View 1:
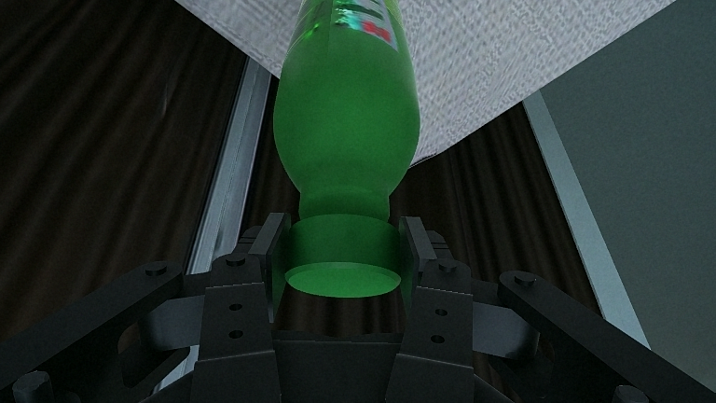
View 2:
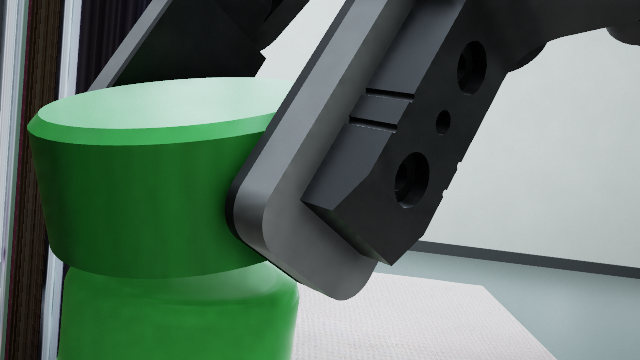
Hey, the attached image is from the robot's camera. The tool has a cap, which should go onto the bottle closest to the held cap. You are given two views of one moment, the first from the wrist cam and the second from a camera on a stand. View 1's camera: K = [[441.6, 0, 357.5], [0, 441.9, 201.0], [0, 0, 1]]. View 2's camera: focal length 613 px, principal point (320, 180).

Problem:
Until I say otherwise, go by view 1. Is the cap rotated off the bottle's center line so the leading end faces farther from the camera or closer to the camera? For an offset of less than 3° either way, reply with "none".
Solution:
Closer

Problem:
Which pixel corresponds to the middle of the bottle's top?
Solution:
(344, 219)

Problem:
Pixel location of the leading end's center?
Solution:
(344, 236)

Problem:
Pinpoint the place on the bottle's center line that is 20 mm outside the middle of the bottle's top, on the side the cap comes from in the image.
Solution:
(342, 265)

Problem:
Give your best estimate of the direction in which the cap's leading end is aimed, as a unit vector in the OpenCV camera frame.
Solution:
[0.02, -0.90, 0.44]

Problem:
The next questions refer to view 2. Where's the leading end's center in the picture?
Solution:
(196, 216)

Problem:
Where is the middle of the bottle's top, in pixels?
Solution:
(188, 267)

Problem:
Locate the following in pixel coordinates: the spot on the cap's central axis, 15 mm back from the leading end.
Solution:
(185, 115)

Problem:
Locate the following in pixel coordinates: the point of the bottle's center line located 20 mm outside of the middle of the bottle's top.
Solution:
(204, 134)

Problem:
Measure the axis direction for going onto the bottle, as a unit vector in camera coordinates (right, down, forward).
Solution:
[-0.14, 0.98, 0.14]

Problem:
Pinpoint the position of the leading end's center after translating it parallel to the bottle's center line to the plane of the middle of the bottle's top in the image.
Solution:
(190, 268)

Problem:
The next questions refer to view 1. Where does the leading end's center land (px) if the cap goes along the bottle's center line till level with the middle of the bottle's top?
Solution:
(345, 219)

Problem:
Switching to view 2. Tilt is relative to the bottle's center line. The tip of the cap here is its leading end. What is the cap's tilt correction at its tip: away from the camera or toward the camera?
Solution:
The tip needs 8° toward the camera.

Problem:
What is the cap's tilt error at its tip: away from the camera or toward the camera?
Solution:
The tip is off by 8° away from the camera.
